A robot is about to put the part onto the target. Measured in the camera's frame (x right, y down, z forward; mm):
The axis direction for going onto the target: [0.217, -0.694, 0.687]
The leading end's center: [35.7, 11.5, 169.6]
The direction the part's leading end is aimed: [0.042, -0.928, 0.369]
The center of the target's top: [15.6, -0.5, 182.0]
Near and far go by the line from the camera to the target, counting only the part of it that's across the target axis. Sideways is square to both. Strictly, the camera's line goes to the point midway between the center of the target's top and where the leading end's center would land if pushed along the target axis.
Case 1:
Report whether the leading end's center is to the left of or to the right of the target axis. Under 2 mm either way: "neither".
Right

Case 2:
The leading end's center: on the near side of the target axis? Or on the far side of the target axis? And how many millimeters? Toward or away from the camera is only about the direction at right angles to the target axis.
Near side, 0.5 mm

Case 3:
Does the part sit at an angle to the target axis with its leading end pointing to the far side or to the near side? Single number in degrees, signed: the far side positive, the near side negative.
-23

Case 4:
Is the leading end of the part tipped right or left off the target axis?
Left
